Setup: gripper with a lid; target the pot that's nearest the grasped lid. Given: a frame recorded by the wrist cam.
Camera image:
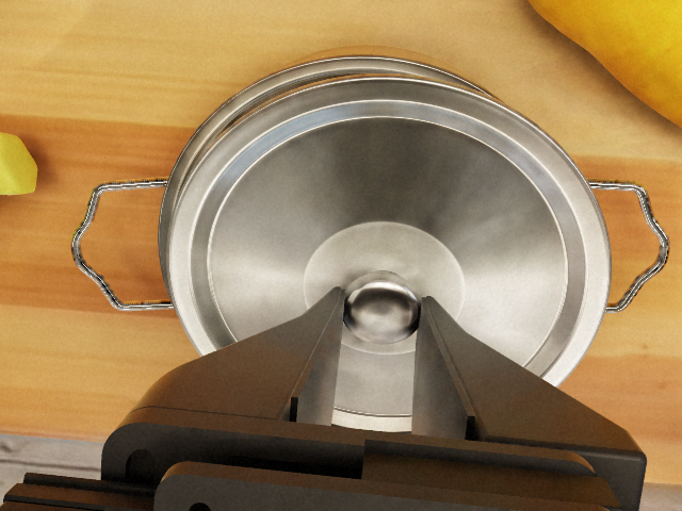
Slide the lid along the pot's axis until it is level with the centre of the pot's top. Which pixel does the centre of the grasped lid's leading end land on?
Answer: (384, 263)
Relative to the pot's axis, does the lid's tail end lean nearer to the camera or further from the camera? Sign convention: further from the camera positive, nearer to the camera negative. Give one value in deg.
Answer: 4
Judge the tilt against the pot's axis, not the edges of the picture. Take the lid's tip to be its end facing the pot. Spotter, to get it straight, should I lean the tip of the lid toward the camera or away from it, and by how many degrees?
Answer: Away from the camera, 4°
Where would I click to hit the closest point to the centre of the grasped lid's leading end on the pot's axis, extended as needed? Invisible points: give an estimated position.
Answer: (361, 280)
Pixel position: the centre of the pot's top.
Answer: (362, 262)
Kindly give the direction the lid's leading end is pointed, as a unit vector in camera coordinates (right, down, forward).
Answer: [0.09, -0.53, 0.85]
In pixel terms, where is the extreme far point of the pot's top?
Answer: (354, 427)
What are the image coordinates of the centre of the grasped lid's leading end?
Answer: (384, 281)
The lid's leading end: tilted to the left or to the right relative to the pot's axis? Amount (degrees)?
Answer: right, 1°
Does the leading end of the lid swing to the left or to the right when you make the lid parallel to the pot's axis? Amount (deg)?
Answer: left, 1°
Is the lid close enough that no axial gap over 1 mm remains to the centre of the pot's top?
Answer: no
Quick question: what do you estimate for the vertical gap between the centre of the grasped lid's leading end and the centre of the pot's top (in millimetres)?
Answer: 8.6 mm
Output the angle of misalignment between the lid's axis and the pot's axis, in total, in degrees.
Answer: 5°
